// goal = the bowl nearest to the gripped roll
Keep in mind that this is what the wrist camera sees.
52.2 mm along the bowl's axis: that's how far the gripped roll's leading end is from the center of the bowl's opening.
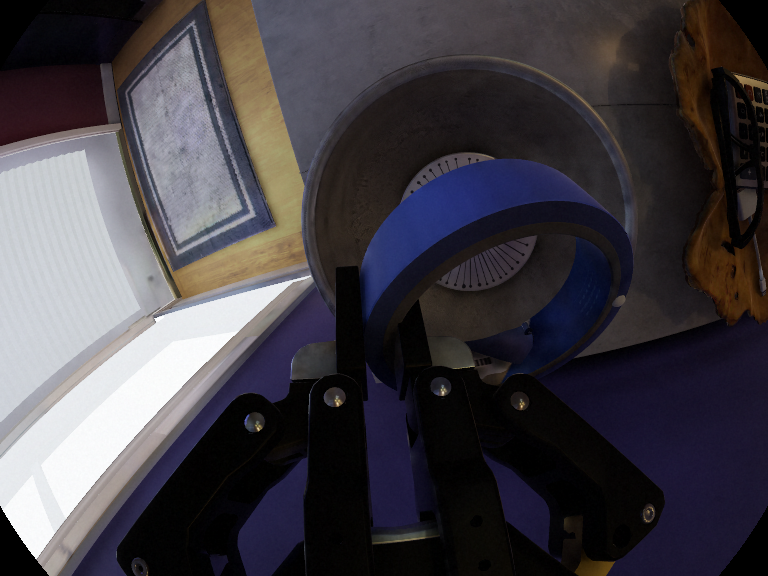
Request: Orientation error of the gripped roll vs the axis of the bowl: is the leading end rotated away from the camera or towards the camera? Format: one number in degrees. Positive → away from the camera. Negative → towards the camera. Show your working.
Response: Leading end at x=488, y=281
20 mm back along its center line: x=507, y=323
If it were straight, that would be at x=494, y=307
The difference has a component of 21.4 px away from the camera
At about 2.7 px/mm, that's 21.4 / 2.7 = 7.9 mm
Its back end leans asin(7.9 / 20) = 23° that way, so its leading end points towards the camera
So: -23
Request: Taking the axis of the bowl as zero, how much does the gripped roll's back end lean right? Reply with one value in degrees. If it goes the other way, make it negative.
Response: 10
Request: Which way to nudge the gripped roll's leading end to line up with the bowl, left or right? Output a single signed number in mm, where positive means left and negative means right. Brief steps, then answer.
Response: Leading end at x=488, y=281, bowl at x=475, y=242
Gap along the axis ≈ 52.2 mm
Pushed straight in, it lands at x=478, y=241
Its miss has a component of 3.6 px right
Scale that way ≈ 1.87 px/mm
Offset = 3.6 / 1.87 = 1.9 mm
So: 1.9
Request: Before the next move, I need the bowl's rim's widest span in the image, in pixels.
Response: 322
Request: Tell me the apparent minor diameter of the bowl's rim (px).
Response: 312
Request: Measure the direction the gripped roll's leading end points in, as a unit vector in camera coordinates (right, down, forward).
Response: [-0.09, -0.70, 0.71]
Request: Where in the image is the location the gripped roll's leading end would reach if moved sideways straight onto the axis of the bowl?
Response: x=483, y=282
